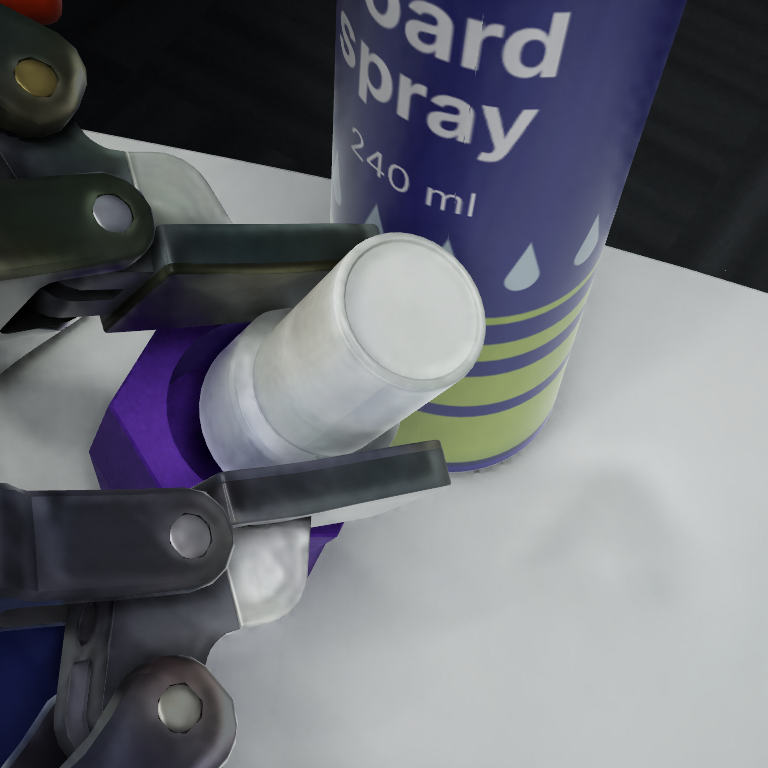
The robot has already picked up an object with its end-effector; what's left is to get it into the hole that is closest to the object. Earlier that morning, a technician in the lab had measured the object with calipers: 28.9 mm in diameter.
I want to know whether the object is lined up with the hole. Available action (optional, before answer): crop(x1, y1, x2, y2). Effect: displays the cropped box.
crop(90, 230, 460, 600)
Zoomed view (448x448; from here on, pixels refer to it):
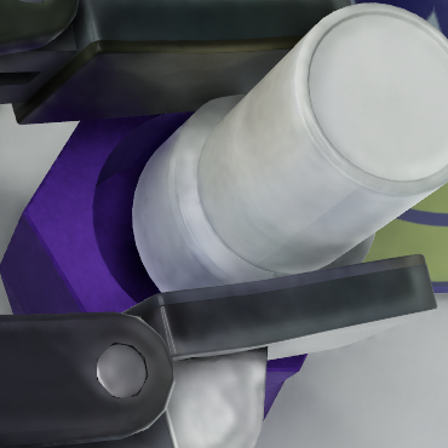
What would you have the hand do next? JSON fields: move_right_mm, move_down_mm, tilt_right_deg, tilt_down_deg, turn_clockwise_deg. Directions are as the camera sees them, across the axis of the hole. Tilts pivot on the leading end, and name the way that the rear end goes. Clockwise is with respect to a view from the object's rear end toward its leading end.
{"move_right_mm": -3.5, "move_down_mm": -1.5, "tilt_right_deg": -5, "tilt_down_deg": 1, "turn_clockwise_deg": 0}
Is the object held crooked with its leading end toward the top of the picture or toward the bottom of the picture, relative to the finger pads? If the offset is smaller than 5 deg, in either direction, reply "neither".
neither
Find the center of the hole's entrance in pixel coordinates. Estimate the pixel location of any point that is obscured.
[206, 216]
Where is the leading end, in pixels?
[236, 225]
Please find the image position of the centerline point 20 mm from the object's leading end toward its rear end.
[294, 177]
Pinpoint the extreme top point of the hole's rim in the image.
[209, 110]
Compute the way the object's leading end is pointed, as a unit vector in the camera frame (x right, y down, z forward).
[-0.42, 0.31, 0.86]
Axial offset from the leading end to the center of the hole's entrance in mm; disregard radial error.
2.6 mm
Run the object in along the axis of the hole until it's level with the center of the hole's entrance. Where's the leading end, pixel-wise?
[231, 230]
